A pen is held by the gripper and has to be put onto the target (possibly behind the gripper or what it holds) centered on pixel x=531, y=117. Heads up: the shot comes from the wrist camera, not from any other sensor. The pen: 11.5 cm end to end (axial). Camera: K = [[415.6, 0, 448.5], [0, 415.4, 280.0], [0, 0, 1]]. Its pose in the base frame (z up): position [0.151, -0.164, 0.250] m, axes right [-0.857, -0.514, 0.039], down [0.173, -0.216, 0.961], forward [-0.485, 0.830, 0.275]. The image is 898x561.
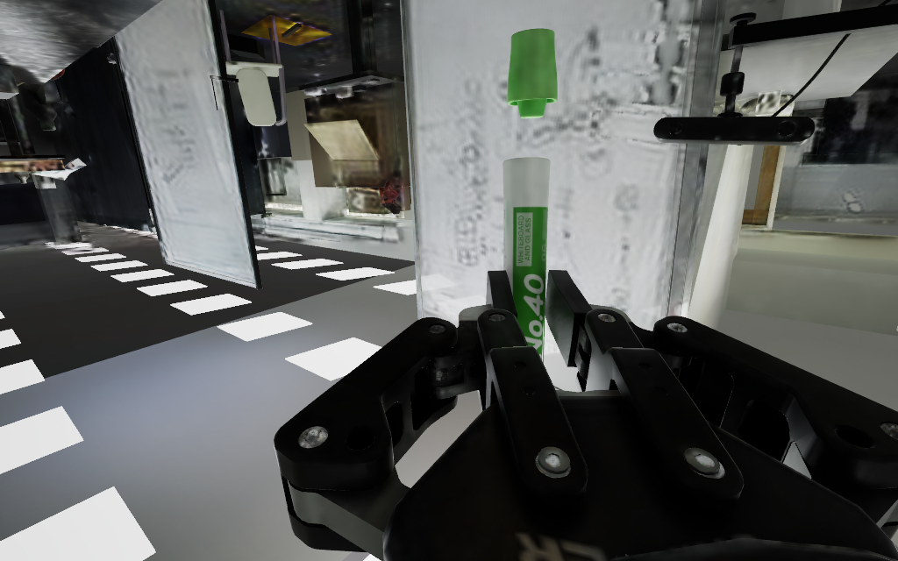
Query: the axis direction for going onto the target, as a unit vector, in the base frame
[0.00, 0.00, -1.00]
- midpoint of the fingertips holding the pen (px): (524, 293)
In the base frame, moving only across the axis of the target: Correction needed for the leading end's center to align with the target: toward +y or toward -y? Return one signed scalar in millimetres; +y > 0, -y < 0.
-1
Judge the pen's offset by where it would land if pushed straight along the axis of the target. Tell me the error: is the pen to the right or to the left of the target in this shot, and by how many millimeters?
To the left, 2 millimeters
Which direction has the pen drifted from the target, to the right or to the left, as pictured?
It has drifted to the left.
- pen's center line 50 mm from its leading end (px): (524, 286)
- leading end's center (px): (526, 160)
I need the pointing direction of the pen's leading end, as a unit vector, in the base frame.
[-0.10, 0.11, -0.99]
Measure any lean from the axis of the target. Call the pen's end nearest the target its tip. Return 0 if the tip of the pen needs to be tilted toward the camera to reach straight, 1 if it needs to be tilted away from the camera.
0
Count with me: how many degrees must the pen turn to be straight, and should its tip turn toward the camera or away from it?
8.8 degrees, toward the camera.
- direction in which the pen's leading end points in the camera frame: [-0.01, -0.99, -0.13]
